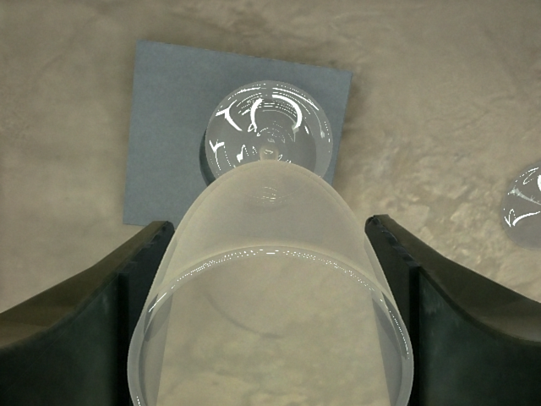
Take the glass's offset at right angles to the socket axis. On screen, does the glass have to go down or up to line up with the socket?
Down

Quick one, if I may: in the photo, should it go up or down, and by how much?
Down, 12.8 mm

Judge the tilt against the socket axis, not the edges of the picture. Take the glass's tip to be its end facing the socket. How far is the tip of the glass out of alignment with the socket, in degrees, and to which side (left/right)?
7 degrees, right

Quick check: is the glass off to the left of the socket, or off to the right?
It's off to the right.

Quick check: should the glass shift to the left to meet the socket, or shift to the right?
It should shift to the left.

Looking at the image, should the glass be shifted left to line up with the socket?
Yes
